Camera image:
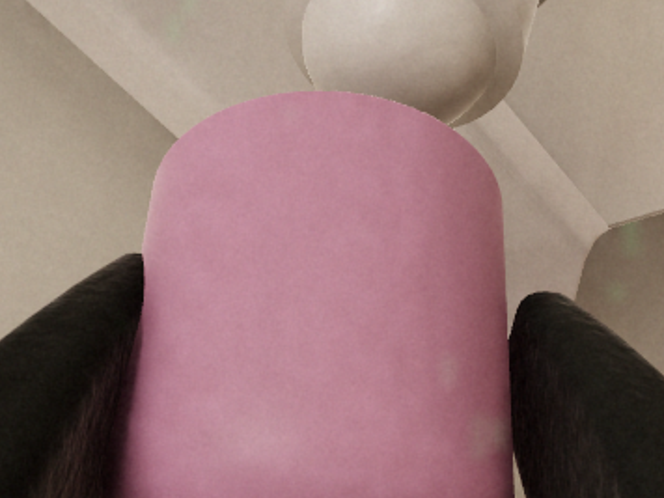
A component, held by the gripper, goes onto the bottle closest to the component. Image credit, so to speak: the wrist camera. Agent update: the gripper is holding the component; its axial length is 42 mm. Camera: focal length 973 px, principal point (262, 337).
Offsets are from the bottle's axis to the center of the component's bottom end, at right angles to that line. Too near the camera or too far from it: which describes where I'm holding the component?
Too near the camera.
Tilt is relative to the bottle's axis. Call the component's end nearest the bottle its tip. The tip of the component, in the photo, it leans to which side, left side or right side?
left
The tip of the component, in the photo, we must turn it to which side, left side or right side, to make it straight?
right
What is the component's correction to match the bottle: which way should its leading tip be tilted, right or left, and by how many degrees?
Right, 13 degrees
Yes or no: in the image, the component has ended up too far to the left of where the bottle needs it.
Yes
